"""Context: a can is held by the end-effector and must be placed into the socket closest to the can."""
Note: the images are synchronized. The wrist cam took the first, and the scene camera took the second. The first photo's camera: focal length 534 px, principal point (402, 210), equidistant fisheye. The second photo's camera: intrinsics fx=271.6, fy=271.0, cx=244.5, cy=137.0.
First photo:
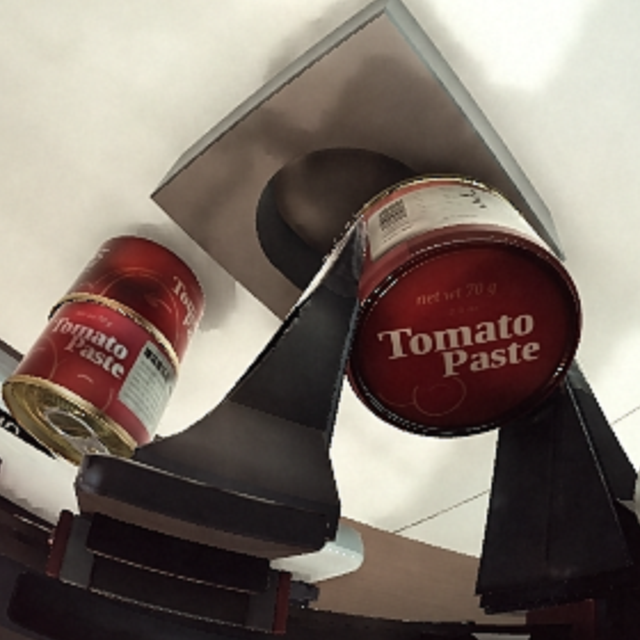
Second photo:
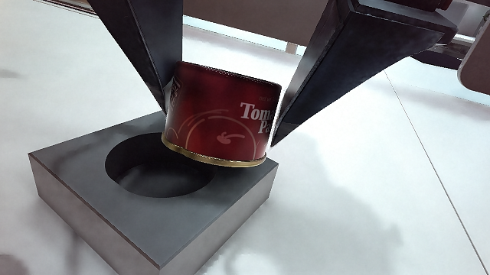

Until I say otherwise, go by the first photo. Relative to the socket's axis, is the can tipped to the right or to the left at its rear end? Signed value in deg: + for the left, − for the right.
-7
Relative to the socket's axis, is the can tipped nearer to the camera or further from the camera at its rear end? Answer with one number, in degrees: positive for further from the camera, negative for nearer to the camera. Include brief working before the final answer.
Leading end at (437, 269)
30 mm back along its center line: (459, 327)
If it were straight, that would be at (438, 353)
The difference has a component of 23.0 px nearer to the camera
At about 3.04 px/mm, that's 23.0 / 3.04 = 7.6 mm
Its rear end leans asin(7.6 / 30) = 15° that way, so its leading end points further from the camera
Final answer: -15
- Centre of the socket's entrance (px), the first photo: (350, 235)
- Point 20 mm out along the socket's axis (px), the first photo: (341, 281)
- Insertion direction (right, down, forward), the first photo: [0.03, -0.55, 0.83]
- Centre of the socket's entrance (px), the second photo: (164, 159)
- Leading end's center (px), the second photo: (214, 146)
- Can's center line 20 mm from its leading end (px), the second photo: (222, 109)
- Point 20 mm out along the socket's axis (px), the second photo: (166, 126)
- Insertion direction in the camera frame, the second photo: [-0.19, 0.85, 0.50]
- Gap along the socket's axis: 9.8 mm
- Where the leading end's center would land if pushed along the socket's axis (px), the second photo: (212, 161)
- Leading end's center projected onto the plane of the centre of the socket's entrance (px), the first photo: (436, 247)
